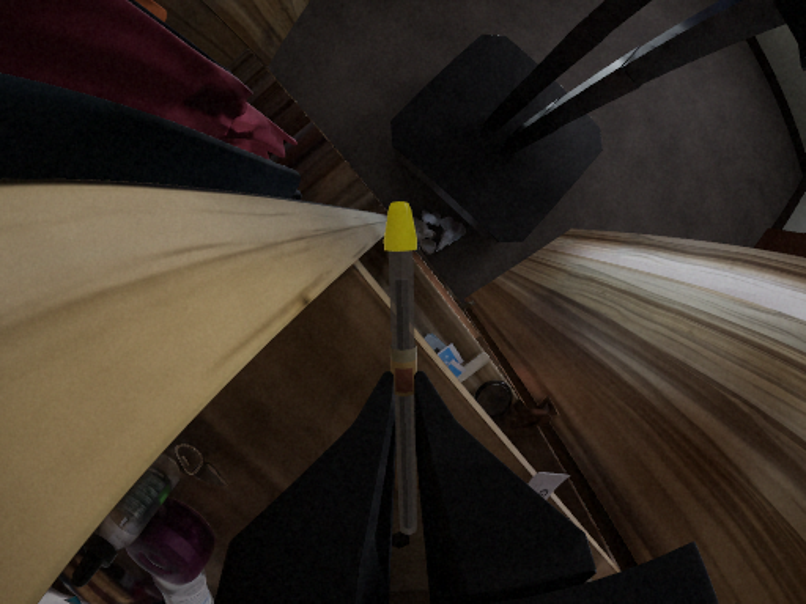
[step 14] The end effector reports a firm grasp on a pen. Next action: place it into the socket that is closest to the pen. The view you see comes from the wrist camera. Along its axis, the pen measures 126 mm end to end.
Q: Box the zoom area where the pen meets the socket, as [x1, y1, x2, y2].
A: [310, 444, 470, 604]
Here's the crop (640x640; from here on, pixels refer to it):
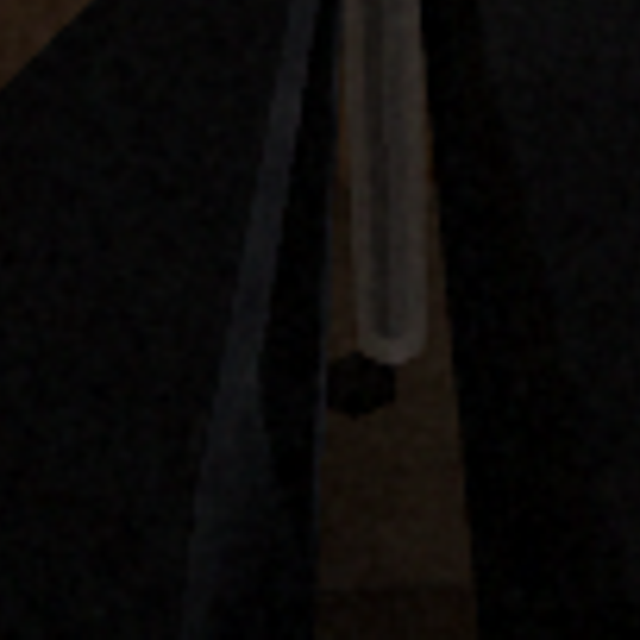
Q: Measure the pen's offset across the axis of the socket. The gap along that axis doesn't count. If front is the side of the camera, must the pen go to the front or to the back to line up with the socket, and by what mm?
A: To the back, 4.8 mm.
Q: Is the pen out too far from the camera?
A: No
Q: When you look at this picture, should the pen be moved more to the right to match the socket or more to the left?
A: left
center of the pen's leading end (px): [391, 343]
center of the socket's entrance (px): [355, 384]
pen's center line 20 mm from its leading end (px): [388, 219]
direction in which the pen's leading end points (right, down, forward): [0.03, 0.97, 0.24]
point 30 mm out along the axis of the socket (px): [341, 211]
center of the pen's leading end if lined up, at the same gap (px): [349, 313]
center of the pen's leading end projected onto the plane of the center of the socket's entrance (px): [395, 414]
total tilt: 1.0 degrees
